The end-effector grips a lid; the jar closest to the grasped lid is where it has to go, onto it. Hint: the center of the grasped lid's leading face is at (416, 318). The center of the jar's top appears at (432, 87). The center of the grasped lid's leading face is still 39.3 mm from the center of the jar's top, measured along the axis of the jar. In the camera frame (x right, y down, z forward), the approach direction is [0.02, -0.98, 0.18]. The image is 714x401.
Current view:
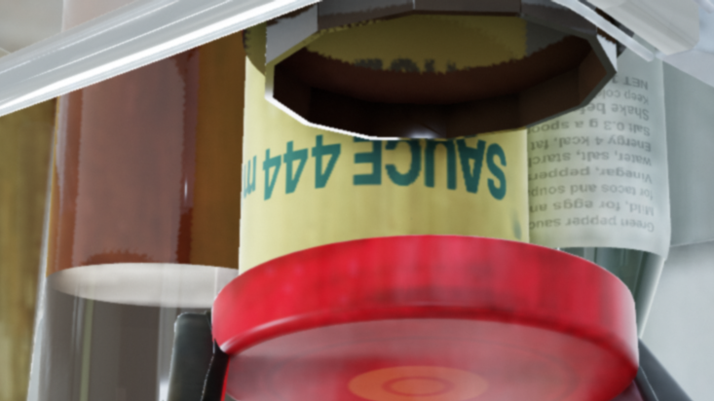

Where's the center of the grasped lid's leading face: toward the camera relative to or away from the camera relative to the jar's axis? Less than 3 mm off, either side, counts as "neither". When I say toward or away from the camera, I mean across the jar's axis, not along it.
Toward
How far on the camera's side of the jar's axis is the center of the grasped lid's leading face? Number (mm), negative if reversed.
+4
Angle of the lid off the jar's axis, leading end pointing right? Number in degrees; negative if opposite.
-1
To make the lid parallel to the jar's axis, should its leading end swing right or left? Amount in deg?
Right, 1°
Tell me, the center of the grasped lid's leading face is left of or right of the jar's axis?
Left
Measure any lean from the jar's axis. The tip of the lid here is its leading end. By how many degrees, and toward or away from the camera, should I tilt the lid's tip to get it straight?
12 degrees, toward the camera.
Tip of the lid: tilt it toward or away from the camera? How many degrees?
Toward, 12°
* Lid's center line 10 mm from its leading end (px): (417, 380)
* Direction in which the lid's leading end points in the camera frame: [0.04, -0.93, 0.38]
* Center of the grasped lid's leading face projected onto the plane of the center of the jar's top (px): (414, 80)
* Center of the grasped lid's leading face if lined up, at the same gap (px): (435, 322)
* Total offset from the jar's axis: 5 mm
